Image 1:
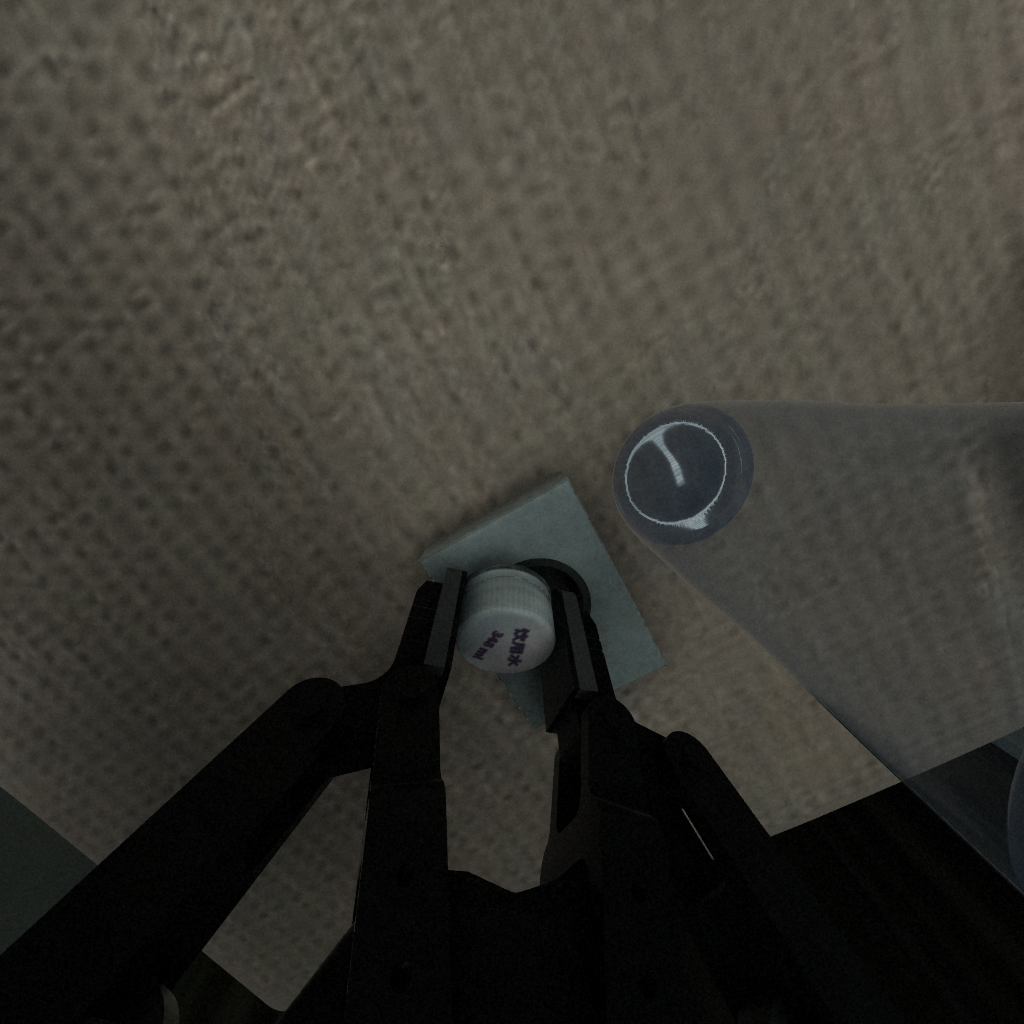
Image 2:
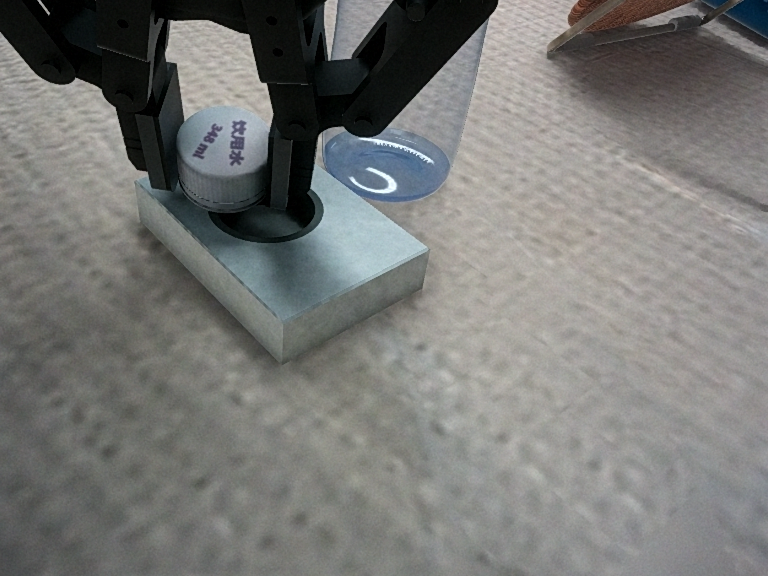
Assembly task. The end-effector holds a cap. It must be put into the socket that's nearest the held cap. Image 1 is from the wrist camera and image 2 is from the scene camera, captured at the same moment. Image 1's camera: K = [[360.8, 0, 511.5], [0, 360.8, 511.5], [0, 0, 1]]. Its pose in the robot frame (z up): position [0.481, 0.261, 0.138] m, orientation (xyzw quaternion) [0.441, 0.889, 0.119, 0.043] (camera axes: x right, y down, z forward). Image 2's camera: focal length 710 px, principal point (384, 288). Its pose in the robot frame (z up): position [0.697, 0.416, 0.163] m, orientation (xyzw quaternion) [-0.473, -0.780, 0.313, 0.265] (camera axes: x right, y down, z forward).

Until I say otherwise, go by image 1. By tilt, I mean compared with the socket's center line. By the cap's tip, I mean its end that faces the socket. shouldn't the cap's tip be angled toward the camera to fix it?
no
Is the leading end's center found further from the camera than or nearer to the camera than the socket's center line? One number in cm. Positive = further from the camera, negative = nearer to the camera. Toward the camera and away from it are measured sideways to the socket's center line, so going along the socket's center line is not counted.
-0.96
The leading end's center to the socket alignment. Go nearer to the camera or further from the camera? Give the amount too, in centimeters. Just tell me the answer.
0.96 cm further
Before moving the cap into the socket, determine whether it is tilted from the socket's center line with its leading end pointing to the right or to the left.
right
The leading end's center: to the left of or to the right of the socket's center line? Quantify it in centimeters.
1.15 cm left
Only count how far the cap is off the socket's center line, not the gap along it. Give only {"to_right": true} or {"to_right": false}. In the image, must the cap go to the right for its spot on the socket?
{"to_right": true}
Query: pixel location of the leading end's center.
(505, 598)
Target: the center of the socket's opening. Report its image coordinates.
(539, 607)
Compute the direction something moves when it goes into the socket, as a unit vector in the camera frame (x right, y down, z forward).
[-0.03, -0.25, 0.97]
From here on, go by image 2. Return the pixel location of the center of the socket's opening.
(266, 207)
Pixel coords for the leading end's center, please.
(226, 175)
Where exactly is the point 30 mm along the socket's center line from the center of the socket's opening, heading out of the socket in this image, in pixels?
(267, 128)
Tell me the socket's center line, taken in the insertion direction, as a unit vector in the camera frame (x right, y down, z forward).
[-0.12, 0.74, 0.66]
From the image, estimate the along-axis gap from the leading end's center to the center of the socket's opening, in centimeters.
0.78
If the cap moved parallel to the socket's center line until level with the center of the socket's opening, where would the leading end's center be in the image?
(227, 194)
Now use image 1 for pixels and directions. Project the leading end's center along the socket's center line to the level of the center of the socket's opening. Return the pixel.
(505, 587)
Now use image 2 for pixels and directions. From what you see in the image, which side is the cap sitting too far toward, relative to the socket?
The left
